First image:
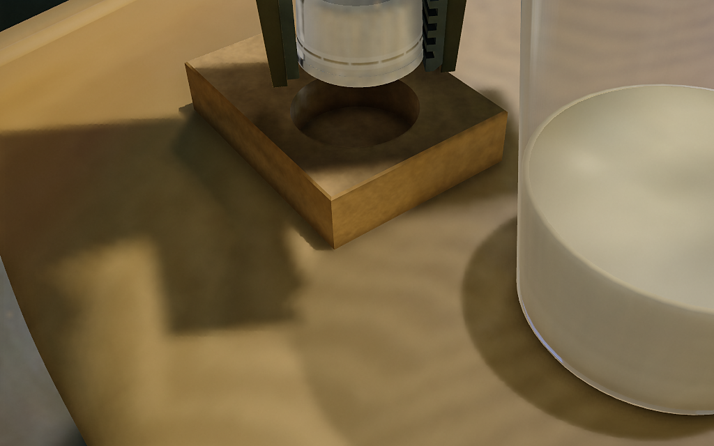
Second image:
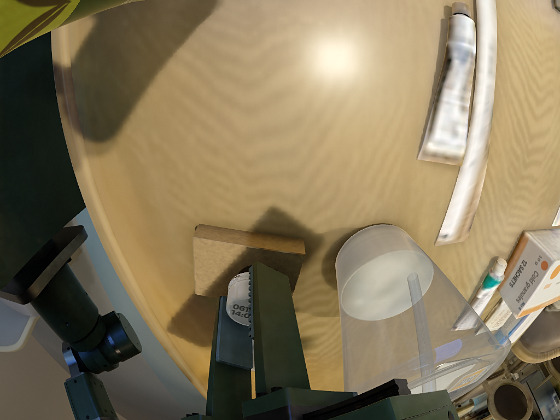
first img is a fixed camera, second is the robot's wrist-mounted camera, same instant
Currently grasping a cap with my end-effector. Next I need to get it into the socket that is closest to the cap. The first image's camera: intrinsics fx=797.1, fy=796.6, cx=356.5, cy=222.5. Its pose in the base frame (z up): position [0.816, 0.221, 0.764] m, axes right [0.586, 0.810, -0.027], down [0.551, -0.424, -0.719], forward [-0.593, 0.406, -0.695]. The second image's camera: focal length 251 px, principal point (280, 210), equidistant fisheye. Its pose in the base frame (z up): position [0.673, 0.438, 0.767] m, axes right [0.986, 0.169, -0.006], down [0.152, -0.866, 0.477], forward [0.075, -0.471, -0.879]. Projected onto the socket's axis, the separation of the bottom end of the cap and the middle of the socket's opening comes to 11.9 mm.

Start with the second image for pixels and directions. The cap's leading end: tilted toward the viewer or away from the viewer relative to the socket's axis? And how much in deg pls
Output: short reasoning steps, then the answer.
Leading end at (253, 289)
10 mm back along its center line: (252, 301)
If it were straight, that would be at (252, 301)
The difference has a component of 0.1 px toward the viewer
At about 1.05 px/mm, that's 0.1 / 1.05 = 0.1 mm
Its tail end leans asin(0.1 / 10) = 1° that way, so its leading end points away from the viewer
So: away, 1 deg
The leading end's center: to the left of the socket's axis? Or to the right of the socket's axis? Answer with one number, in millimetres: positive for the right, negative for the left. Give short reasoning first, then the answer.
Leading end at (253, 289), socket at (260, 282)
Gap along the axis ≈ 11.9 mm
Pushed straight in, it lands at (255, 276)
Its miss has a component of 5.5 px to the left
Scale that way ≈ 1.48 px/mm
Offset = 5.5 / 1.48 = 3.7 mm
So: -3.7
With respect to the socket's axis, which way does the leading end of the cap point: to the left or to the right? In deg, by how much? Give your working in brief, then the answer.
Leading end at (253, 289)
10 mm back along its center line: (252, 301)
If it were straight, that would be at (252, 301)
The difference has a component of 0.0 px to the left
At about 1.66 px/mm, that's 0.0 / 1.66 = 0.0 mm
Its tail end leans asin(0.0 / 10) = 0° that way
So: 0 deg
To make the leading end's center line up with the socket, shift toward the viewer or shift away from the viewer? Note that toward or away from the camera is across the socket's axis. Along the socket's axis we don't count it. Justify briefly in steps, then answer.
The second image: leading end at (253, 289), socket at (260, 282)
The first image: leading end at (360, 53), socket at (354, 106)
Let g be the gap along the axis, d the offset away from the second image's camera, and s the offset to the right in the second image
s ≈ -3.7 mm
In the second image it looks 4.9 mm out along the axis: 0.71 g + 0.7 d + 0.01 s = 4.9
In the first image it looks 13.2 mm out along the axis: 0.81 g - 0.35 d - 0.47 s = 13.2
Solving: g = 12.0 mm, d = -5.1 mm
So: away
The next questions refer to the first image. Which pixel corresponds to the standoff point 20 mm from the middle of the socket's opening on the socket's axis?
(352, 37)
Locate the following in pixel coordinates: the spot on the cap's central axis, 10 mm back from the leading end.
(359, 16)
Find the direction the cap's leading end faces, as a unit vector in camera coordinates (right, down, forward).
[0.02, 0.72, 0.69]
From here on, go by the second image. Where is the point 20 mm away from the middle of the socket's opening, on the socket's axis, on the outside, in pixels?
(258, 304)
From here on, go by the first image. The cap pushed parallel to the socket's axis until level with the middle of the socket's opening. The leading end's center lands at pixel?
(361, 93)
